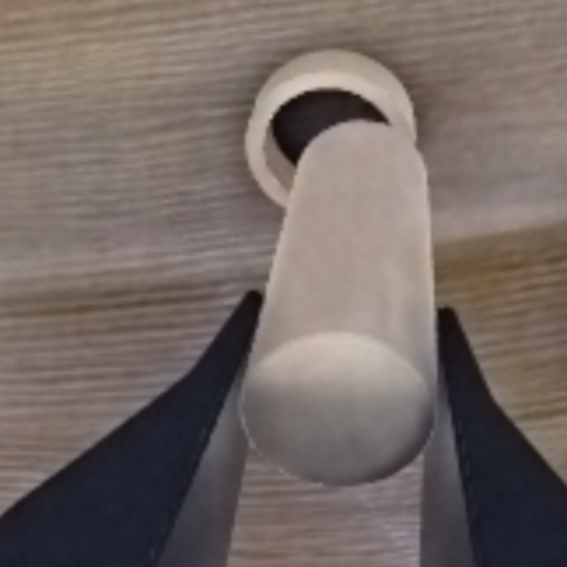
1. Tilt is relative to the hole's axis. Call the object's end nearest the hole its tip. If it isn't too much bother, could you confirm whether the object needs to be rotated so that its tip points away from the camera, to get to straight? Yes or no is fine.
No

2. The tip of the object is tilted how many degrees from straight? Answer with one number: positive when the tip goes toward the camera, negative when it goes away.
-5°

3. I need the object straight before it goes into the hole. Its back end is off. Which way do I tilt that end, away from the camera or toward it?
Away from the camera.

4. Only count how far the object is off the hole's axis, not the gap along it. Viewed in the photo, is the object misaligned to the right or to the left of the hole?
Right
